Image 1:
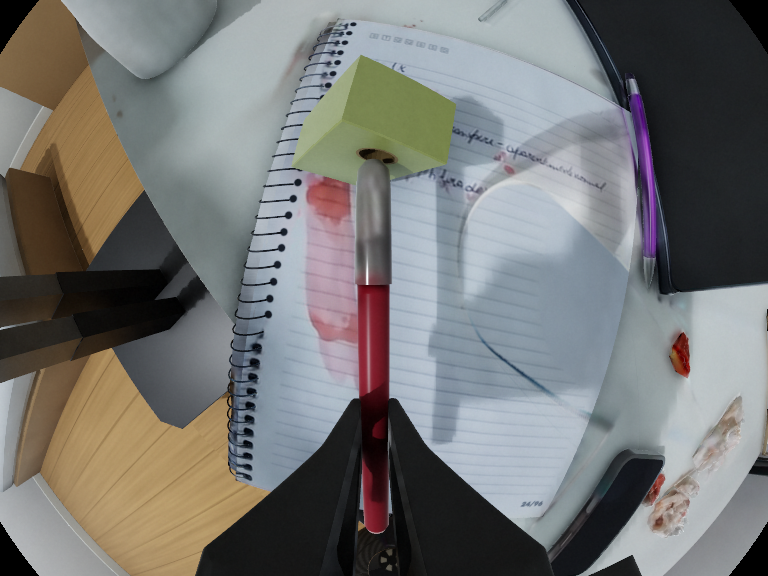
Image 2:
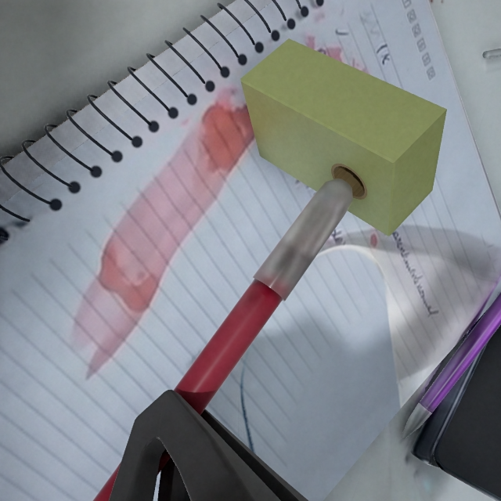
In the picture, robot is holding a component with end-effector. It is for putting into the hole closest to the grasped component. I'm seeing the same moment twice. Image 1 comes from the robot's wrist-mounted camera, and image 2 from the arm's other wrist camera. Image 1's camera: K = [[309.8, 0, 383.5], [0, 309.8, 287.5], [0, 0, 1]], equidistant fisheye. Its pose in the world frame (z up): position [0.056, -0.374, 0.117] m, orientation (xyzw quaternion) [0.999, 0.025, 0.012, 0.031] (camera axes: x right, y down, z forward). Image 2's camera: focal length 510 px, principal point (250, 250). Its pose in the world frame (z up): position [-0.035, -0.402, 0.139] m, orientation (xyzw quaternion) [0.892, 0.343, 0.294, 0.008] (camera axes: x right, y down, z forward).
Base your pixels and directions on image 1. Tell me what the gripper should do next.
Swing the component's back end 11° to the left, pivoting on its leading end. Move the component 0.8 mm to the right. Then push it straight in.
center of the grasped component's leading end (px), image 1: (373, 160)
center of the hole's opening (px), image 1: (376, 156)
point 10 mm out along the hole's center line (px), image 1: (370, 184)
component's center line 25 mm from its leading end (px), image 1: (373, 234)
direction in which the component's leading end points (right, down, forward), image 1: [0.00, -1.00, -0.07]
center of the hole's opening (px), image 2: (348, 181)
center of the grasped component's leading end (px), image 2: (345, 183)
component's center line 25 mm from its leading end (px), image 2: (298, 247)
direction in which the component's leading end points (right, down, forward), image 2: [0.59, -0.80, 0.15]
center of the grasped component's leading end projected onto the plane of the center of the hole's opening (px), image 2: (348, 179)
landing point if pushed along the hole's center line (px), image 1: (374, 155)
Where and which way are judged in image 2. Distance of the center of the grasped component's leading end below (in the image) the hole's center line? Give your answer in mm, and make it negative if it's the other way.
-0.5
